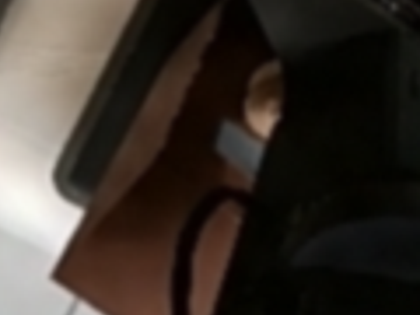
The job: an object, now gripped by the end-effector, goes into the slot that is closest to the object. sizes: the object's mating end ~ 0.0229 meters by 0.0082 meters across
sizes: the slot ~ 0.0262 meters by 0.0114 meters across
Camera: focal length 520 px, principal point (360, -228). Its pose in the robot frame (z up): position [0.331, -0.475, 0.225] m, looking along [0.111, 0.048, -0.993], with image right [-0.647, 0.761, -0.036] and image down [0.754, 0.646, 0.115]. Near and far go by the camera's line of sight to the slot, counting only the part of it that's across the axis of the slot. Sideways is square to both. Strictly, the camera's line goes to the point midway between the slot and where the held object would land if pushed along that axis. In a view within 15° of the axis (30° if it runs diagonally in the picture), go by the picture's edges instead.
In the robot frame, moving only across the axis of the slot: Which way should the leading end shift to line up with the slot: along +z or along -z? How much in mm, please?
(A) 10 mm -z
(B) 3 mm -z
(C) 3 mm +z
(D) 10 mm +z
D

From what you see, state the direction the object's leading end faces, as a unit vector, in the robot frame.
[1.00, -0.03, 0.09]

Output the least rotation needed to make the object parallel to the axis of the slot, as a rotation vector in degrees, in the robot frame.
[0, 5, 2]

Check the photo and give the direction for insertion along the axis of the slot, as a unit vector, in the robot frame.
[1.00, 0.00, 0.00]

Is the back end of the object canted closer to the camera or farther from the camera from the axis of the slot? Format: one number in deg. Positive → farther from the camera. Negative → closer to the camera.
5

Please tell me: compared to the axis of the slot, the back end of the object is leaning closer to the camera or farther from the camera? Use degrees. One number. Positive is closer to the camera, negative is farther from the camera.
-5

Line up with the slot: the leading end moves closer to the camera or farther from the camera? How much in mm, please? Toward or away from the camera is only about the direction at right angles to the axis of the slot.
closer, 9 mm

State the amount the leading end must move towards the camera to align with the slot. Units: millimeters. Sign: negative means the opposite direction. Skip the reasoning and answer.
9

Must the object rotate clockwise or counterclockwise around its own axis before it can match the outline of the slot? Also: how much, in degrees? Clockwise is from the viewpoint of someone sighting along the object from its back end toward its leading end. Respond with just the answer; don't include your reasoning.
clockwise, 1°
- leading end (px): (257, 123)
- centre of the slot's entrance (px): (252, 157)
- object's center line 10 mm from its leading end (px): (277, 102)
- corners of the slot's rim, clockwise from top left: (224, 119), (286, 165), (281, 197), (214, 148)
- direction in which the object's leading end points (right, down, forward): [-0.67, 0.74, 0.02]
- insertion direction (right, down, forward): [-0.65, 0.75, 0.11]
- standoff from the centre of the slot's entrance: 2 mm
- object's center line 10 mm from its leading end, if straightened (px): (275, 103)
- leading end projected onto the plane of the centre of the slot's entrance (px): (254, 126)
